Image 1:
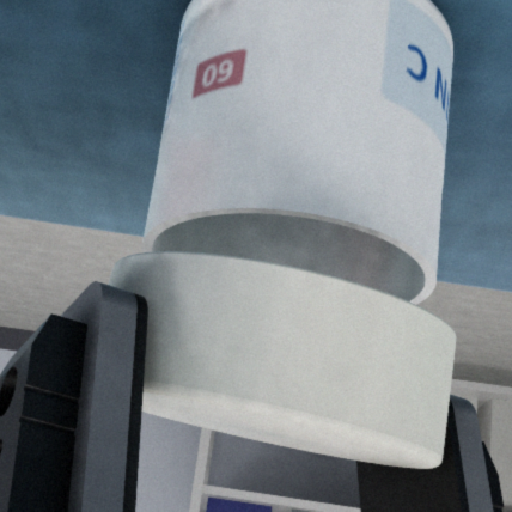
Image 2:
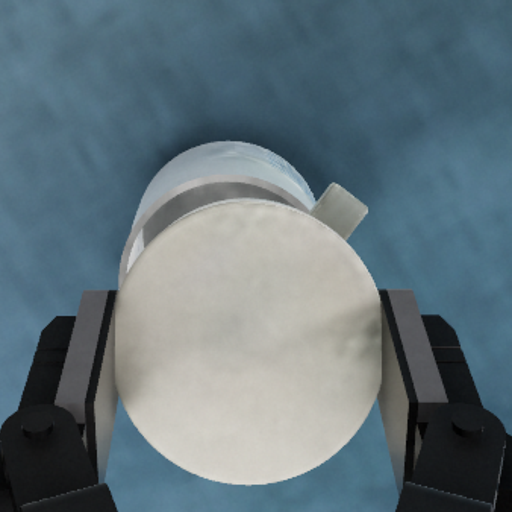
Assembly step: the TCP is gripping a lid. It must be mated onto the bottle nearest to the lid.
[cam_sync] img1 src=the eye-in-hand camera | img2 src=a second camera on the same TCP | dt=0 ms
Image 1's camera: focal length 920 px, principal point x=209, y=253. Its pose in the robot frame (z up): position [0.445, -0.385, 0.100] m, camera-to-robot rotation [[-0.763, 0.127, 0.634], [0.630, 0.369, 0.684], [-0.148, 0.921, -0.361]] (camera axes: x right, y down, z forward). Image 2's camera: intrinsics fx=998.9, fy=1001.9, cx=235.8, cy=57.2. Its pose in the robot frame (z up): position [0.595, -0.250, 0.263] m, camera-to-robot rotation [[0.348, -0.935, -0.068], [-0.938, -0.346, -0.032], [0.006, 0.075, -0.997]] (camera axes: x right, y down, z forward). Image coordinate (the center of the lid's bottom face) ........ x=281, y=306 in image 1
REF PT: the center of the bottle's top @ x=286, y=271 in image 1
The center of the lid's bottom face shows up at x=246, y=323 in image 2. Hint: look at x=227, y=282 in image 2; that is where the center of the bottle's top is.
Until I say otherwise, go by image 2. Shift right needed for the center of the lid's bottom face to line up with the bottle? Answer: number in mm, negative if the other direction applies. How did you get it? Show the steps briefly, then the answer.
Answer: Leading end at x=246, y=323, bottle at x=227, y=282
Gap along the axis ≈ 8.7 mm
Pushed straight on, it lands at x=245, y=309
Its miss has a component of 17.5 px right
Scale that way ≈ 4.5 px/mm
Offset = 17.5 / 4.5 = 3.9 mm
Answer: -3.9
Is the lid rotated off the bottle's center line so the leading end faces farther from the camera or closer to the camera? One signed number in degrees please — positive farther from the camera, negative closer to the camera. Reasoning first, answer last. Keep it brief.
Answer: If it were straight, the lid would be seen about 19° from end-on
It's seen about 11° from end-on
Its back end leans 19 - 11 = 8° closer to the camera, so its leading end points farther from the camera
Answer: 8
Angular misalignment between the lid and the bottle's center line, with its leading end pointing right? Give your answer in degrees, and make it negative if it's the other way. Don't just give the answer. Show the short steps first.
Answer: Leading end at x=246, y=323
10 mm back along its center line: x=247, y=333
If it were straight, that would be at x=247, y=340
The difference has a component of 0.3 px right
At about 4.91 px/mm, that's 0.3 / 4.91 = 0.1 mm
Its back end leans asin(0.1 / 10) = 1° that way, so its leading end points left
Answer: -1
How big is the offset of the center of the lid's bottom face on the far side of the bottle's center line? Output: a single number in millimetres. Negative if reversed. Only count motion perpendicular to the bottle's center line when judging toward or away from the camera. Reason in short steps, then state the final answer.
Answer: Image 2: leading end at x=246, y=323, bottle at x=227, y=282
Image 1: leading end at x=281, y=306, bottle at x=286, y=271
Let g be the gap along the axis, d the offset away from image 2's camera, and s the offset to the right in image 2
s ≈ 3.9 mm
In image 2 it looks 8.5 mm out along the axis: 0.29 g + 0.96 d - 0.03 s = 8.5
In image 1 it looks 5.5 mm out along the axis: 0.94 g - 0.3 d - 0.18 s = 5.5
Solving: g = 8.6 mm, d = 6.4 mm
Answer: 6.4
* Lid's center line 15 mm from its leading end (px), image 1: x=261, y=402
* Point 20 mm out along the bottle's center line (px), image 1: x=271, y=389
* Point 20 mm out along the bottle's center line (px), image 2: x=227, y=311
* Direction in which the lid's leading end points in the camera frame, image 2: [-0.01, 0.07, 1.00]
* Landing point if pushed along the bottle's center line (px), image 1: x=287, y=254
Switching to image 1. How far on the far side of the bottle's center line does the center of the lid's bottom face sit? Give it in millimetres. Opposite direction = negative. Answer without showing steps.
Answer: -7.5
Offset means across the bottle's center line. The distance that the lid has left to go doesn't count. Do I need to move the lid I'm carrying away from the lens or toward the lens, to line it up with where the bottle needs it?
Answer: I need to move it away from the lens.
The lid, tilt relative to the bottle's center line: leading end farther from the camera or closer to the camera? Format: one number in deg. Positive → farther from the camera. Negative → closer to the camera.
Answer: -7
